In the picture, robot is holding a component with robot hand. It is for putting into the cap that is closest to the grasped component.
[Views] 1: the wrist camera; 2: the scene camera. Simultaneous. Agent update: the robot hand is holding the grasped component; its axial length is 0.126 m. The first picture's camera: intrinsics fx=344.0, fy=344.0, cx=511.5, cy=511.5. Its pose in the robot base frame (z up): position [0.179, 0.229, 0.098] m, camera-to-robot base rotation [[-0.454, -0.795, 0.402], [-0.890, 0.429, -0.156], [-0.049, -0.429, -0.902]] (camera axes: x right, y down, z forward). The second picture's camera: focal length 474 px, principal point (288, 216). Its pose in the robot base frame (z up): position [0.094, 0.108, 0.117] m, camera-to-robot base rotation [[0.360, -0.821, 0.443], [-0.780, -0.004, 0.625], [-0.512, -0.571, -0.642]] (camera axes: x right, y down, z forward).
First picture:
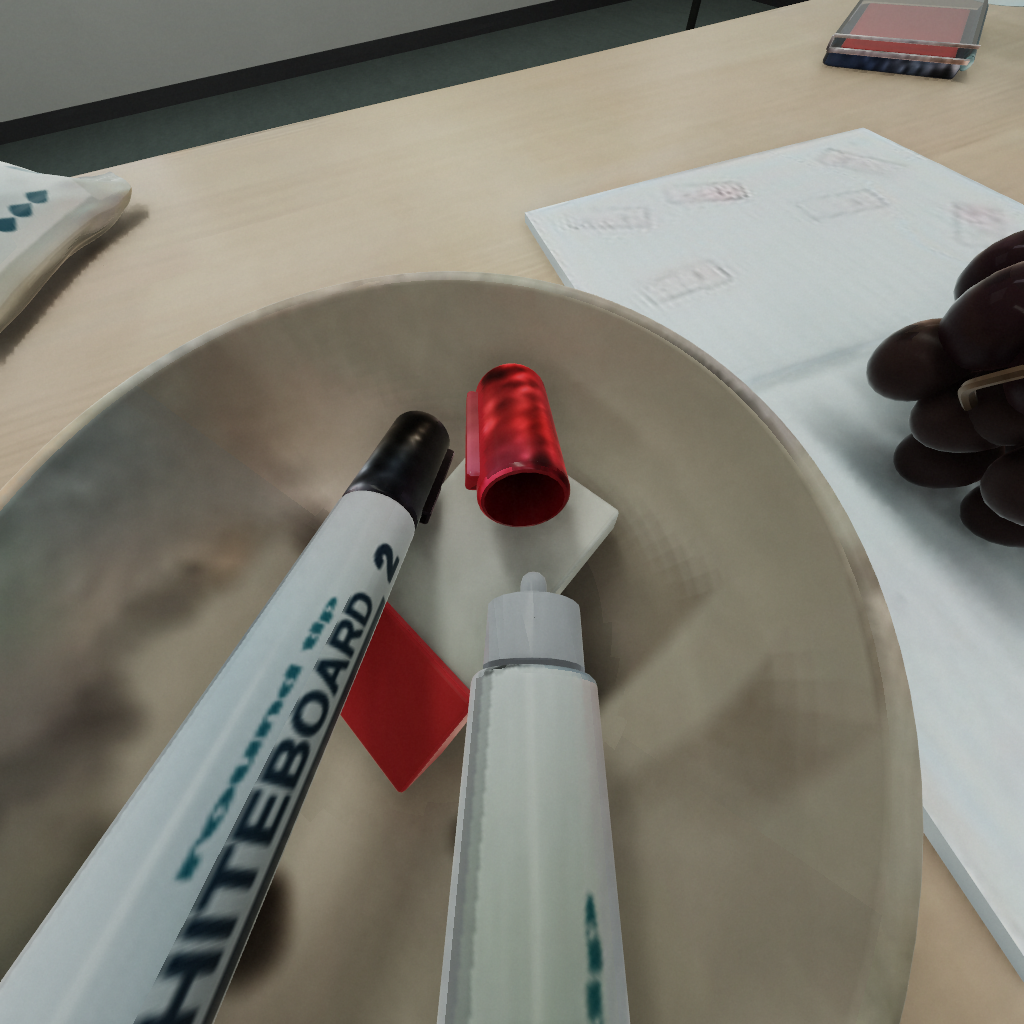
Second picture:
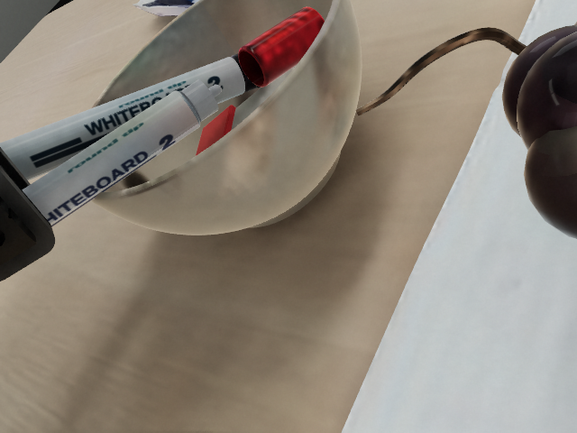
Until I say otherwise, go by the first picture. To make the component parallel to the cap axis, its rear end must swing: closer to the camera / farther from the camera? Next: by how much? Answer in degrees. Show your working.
If it were straight, the component would be seen about 61° from end-on
It's seen about 63° from end-on
Its rear end leans 63 - 61 = 2° farther from the camera, so its leading end points closer to the camera
Answer: Closer, 2°
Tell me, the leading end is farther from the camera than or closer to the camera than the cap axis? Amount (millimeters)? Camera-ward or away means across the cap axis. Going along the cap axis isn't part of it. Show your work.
The first picture: leading end at (533, 572), cap at (524, 501)
The second picture: leading end at (220, 86), cap at (251, 68)
Let g be the gap along the axis, d the offset away from the first picture's camera, and s the offset to the right in the first picture
s ≈ -0.1 mm
In the first picture it looks 9.5 mm out along the axis: 0.76 g + 0.65 d = 9.5
In the second picture it looks -0.6 mm across the axis (down is positive): 0.95 d + 0.3 s = -0.6
Solving: g = 13.0 mm, d = -0.6 mm
Answer: Closer, 0.6 mm
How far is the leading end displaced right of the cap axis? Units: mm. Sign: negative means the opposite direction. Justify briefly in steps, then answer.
Leading end at (533, 572), cap at (524, 501)
Gap along the axis ≈ 13.1 mm
Pushed straight in, it lands at (523, 499)
Its miss has a component of 0.4 px left
Scale that way ≈ 6.37 px/mm
Offset = 0.4 / 6.37 = 0.1 mm
Answer: -0.1
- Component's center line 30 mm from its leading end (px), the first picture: (532, 911)
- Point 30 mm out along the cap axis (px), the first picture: (553, 721)
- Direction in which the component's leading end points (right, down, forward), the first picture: [0.04, -0.80, 0.59]
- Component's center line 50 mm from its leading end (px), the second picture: (88, 174)
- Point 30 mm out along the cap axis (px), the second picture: (180, 116)
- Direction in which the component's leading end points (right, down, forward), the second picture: [0.78, -0.59, 0.21]
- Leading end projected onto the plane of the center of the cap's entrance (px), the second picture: (250, 66)
